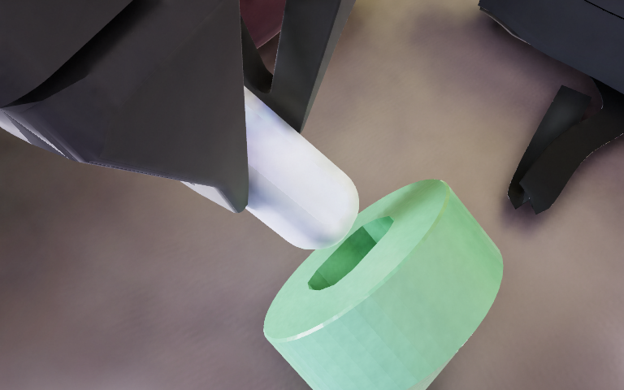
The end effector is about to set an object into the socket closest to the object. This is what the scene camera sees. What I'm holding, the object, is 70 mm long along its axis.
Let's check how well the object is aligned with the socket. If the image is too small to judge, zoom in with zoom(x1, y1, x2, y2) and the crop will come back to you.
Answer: zoom(200, 100, 490, 390)
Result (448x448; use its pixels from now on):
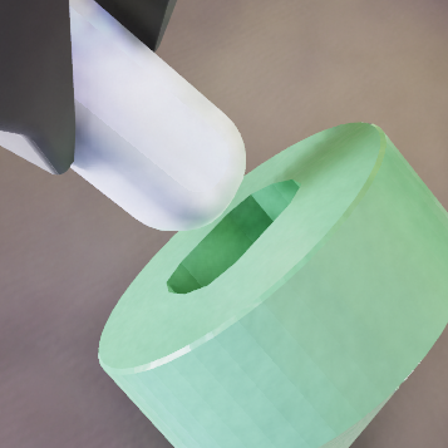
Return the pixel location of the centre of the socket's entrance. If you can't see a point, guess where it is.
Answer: (231, 234)
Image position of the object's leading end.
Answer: (224, 201)
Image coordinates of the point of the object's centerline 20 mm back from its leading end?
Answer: (137, 130)
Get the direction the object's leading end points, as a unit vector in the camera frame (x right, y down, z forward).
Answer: [0.75, 0.62, 0.24]
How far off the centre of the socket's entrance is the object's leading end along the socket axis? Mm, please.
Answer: 4.8 mm
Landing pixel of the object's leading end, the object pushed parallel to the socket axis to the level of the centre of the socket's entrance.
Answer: (241, 221)
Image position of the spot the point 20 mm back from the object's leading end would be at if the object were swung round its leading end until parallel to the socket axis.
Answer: (150, 114)
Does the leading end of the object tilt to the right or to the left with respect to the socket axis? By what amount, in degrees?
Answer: 10° right
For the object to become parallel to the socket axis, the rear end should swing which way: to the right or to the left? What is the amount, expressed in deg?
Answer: 10° right
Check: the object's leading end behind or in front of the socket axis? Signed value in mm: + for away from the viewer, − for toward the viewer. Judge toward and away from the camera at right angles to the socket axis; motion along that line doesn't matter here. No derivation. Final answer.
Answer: +2.4
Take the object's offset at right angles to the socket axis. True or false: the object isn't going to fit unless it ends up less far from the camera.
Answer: True
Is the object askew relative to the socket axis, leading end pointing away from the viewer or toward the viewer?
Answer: away
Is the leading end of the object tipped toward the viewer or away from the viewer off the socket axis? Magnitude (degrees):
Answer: 7° away
